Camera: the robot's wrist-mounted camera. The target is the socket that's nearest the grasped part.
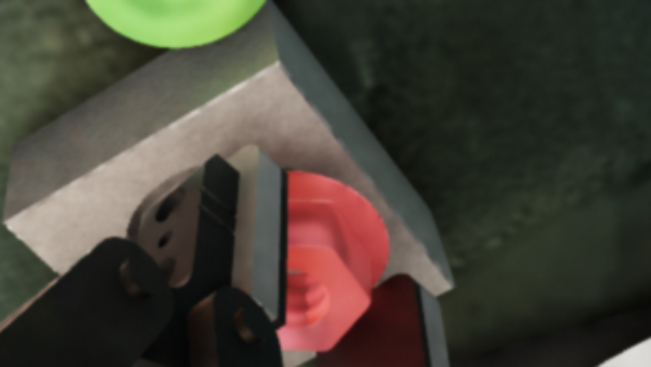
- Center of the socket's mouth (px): x=233, y=243
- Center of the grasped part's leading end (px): x=291, y=245
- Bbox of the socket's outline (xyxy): [125, 159, 340, 319]
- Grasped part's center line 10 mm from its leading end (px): x=289, y=286
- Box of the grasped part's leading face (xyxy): [195, 169, 388, 314]
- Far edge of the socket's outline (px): x=245, y=318
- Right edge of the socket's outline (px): x=340, y=228
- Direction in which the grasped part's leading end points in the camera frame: [0.08, -0.57, 0.81]
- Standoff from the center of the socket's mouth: 9.5 mm
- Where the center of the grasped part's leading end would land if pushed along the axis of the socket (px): x=284, y=209
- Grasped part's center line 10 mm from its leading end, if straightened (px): x=298, y=286
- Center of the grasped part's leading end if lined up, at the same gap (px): x=237, y=280
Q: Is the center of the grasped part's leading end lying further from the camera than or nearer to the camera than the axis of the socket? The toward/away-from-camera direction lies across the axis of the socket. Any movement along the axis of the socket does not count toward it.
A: Nearer
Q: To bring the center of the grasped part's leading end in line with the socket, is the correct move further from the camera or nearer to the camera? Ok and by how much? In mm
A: Further, 6.5 mm
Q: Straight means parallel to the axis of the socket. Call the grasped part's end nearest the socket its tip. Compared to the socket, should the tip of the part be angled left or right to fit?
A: Left.
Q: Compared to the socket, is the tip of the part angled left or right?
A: Right.
